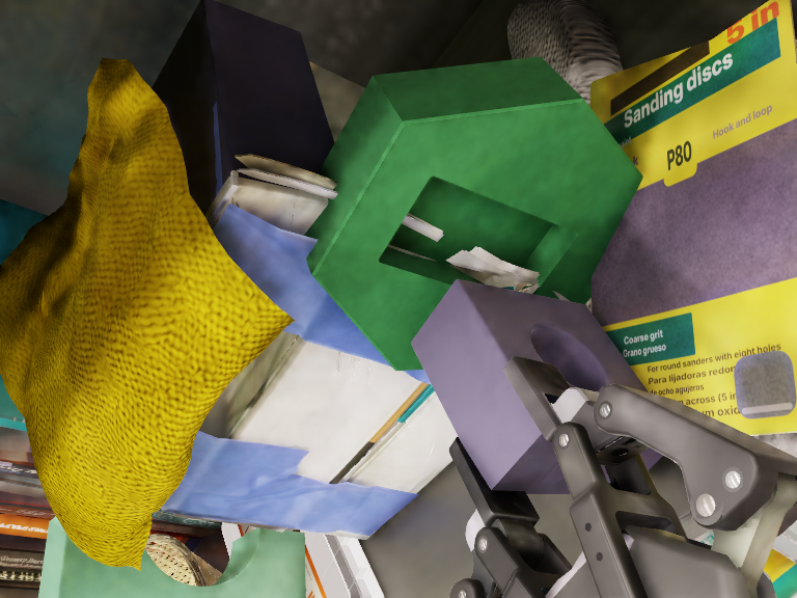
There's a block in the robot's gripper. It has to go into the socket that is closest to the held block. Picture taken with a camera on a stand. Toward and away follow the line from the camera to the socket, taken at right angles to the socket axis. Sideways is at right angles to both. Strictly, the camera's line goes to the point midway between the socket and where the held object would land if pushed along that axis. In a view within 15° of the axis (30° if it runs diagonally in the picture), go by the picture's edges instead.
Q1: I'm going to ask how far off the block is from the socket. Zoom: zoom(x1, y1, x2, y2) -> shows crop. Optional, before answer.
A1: zoom(310, 30, 730, 450)
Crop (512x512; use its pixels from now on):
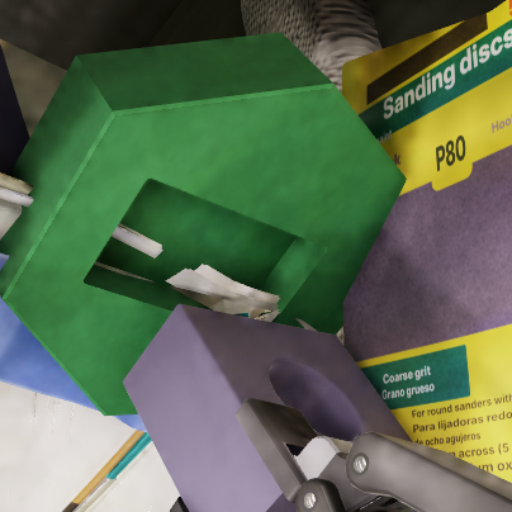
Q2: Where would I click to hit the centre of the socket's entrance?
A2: x=209, y=265
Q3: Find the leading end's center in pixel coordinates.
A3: x=232, y=357
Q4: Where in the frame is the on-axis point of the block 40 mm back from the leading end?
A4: x=286, y=445
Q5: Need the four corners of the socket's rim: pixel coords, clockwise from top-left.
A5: x=148, y=177, x=329, y=248, x=261, y=339, x=81, y=282
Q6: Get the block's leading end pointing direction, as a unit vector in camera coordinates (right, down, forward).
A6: [-0.36, -0.68, 0.64]
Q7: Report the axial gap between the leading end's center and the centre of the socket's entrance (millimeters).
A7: 18.0 mm
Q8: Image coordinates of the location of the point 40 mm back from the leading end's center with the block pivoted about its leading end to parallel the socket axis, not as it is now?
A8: x=280, y=437
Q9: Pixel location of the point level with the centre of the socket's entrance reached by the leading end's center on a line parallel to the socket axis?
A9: x=213, y=325
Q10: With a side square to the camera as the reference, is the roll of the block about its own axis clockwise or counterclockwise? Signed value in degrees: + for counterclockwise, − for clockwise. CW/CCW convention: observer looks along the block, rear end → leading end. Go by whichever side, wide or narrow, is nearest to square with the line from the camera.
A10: 33
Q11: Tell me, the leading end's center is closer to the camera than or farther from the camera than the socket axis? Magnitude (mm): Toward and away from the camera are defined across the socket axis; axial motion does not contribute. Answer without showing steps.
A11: farther, 25.8 mm
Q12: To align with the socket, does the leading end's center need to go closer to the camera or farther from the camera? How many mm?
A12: closer, 25.8 mm
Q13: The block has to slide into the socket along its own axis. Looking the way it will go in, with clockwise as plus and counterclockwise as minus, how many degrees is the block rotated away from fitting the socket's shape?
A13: -2°
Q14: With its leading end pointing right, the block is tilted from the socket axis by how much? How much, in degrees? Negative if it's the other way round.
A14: 0
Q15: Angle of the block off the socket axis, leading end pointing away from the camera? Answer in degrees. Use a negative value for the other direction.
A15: -8
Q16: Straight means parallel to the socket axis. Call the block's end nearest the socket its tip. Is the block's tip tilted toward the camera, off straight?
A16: Yes.
